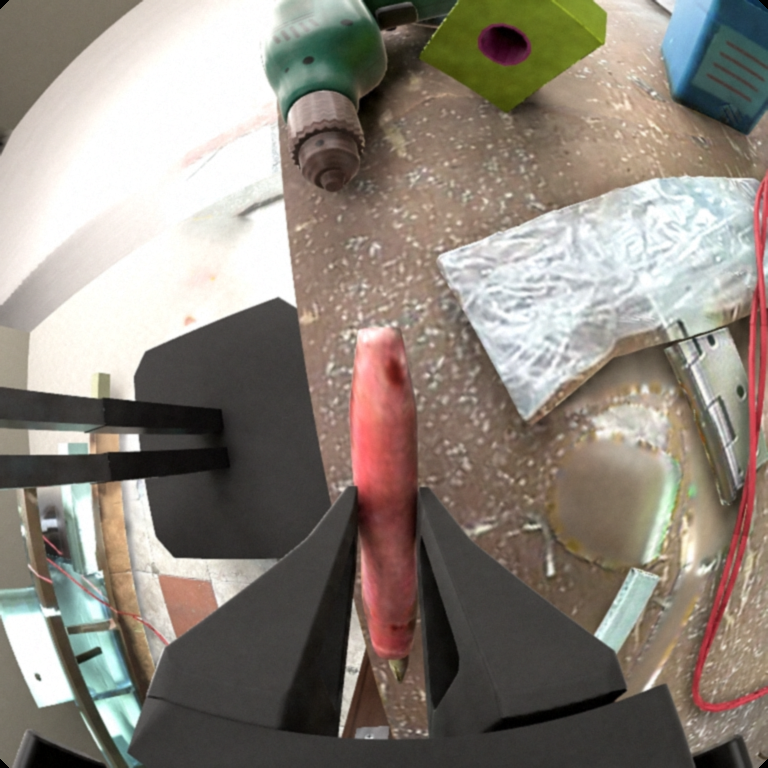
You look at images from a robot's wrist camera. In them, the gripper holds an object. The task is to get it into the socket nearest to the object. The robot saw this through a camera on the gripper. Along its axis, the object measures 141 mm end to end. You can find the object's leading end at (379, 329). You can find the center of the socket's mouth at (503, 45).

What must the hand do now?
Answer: Tilt the object's tail end 24° left and 2° toward the camera, pivoting on its leading end. Then slide it straight in.
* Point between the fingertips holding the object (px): (387, 501)
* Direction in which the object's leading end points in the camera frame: [-0.03, -1.00, -0.05]
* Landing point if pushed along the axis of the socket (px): (503, 45)
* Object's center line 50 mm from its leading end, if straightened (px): (316, 486)
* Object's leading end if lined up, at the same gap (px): (380, 330)
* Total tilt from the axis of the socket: 24°
